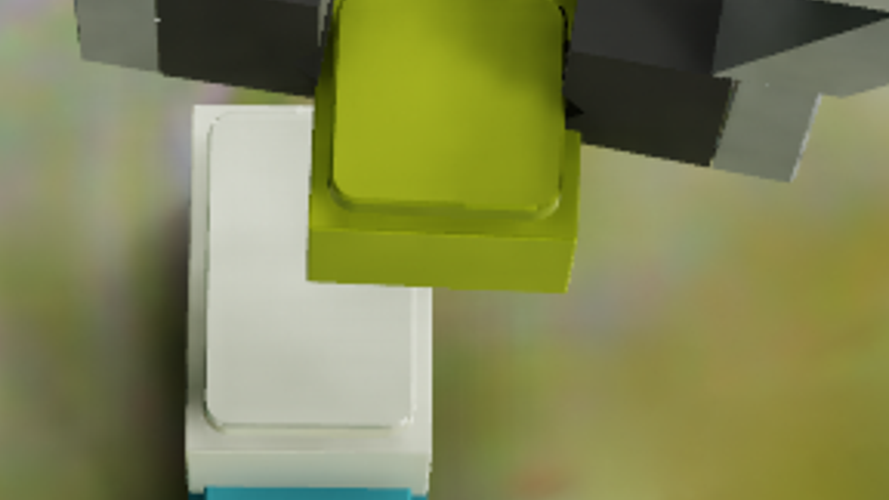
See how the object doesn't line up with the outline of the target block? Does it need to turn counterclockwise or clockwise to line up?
counterclockwise
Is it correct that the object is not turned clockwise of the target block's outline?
No
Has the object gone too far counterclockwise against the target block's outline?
No
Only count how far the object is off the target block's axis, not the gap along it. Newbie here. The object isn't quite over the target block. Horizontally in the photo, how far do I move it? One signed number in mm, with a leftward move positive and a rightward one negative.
+7.9 mm
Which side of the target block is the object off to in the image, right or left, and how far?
Right, 7.9 mm
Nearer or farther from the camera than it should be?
farther
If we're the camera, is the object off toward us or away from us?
away from us
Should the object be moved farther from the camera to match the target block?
No
